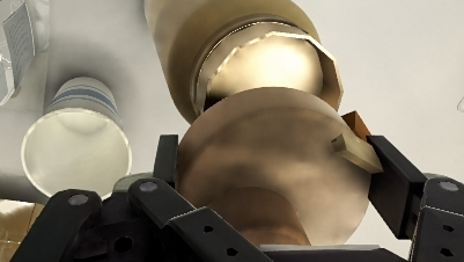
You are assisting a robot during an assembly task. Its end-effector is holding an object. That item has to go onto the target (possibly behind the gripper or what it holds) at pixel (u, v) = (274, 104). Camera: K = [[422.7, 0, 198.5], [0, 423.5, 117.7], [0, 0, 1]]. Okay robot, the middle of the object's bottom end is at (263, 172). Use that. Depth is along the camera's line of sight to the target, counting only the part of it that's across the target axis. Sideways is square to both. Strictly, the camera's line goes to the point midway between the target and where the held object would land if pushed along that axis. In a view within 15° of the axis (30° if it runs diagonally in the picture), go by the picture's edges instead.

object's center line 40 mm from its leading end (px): (291, 234)
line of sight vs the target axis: 31 degrees
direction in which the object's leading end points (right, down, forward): [-0.09, -0.39, 0.92]
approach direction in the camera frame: [-0.18, -0.42, 0.89]
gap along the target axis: 27 mm
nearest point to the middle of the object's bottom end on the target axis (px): (296, 130)
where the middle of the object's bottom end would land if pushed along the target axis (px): (245, 141)
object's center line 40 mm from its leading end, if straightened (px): (301, 237)

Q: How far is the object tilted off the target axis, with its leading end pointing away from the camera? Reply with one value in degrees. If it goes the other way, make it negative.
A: +5

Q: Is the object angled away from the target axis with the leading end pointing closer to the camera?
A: no

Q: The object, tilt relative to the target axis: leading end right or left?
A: right

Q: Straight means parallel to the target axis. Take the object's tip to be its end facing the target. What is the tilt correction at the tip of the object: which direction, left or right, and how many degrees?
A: Left, 3°

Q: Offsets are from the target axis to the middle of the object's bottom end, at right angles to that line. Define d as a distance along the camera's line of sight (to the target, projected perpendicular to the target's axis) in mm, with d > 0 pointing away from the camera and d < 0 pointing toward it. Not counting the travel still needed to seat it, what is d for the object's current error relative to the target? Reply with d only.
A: 8
